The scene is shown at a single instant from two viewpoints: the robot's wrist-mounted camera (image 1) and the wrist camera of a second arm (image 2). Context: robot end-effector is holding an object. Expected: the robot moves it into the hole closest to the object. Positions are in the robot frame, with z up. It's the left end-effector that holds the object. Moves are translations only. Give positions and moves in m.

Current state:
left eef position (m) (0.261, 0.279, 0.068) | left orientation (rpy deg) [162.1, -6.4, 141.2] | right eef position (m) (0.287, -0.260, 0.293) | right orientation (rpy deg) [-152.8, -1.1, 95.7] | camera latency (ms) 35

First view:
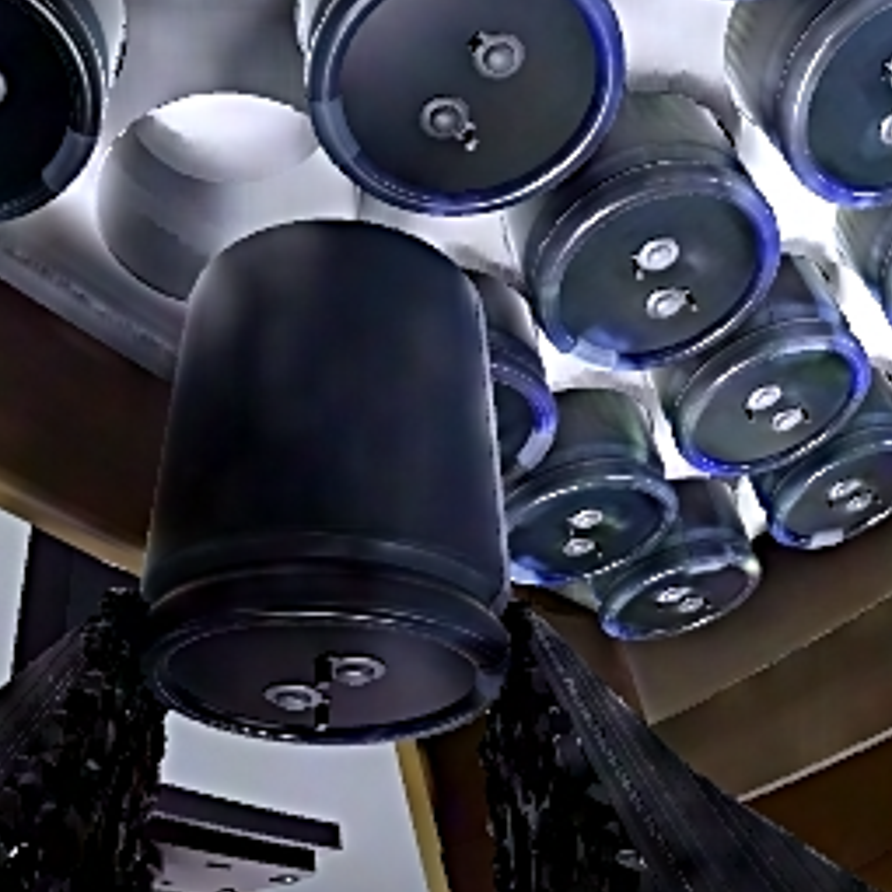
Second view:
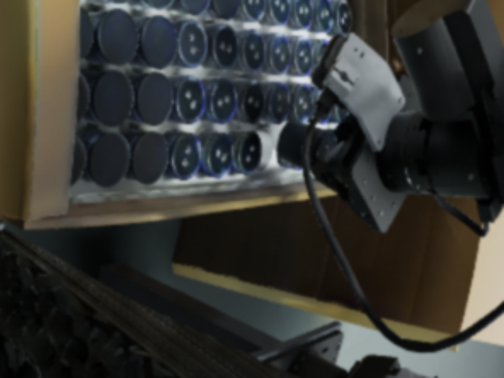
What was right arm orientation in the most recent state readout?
[-152.8, -1.1, 95.7]

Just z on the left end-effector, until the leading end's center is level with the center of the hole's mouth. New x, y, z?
(0.261, 0.279, 0.043)
